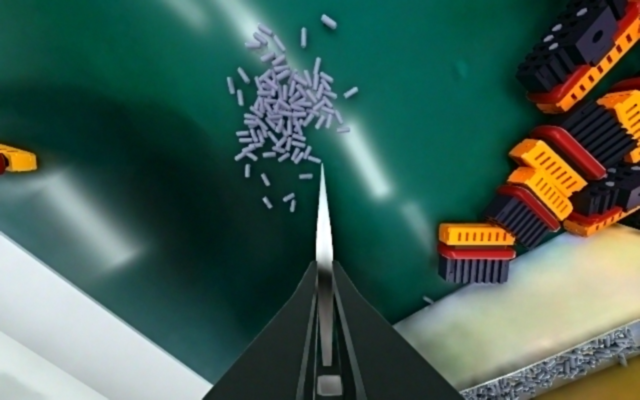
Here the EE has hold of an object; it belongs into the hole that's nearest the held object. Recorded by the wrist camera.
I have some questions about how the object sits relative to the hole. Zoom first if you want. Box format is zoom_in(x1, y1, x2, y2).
zoom_in(270, 290, 380, 400)
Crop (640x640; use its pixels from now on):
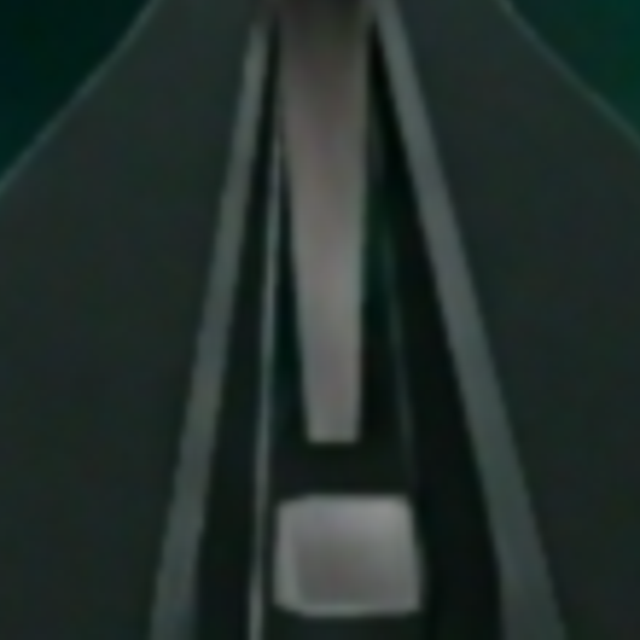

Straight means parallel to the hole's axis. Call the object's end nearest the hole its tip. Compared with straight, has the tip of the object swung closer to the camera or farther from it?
closer

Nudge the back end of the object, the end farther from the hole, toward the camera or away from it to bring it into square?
Toward the camera

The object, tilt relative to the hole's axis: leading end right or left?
Left

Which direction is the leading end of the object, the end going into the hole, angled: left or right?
left

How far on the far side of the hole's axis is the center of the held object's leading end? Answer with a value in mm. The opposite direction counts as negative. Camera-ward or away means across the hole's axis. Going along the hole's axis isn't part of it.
+8.7

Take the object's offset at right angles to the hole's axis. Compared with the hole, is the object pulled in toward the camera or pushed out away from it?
Pushed out
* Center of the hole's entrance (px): (354, 552)
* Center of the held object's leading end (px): (332, 434)
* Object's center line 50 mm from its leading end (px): (322, 11)
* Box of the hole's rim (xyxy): [284, 501, 425, 606]
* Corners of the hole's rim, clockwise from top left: (288, 503), (419, 501), (425, 605), (284, 606)
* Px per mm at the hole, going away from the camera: 12.0
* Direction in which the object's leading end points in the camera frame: [0.03, 0.98, 0.18]
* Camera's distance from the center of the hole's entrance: 15.4 cm
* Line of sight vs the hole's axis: 31°

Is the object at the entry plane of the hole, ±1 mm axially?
No
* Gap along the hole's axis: 3.3 mm
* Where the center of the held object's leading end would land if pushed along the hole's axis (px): (334, 457)
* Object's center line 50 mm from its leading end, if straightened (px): (290, 44)
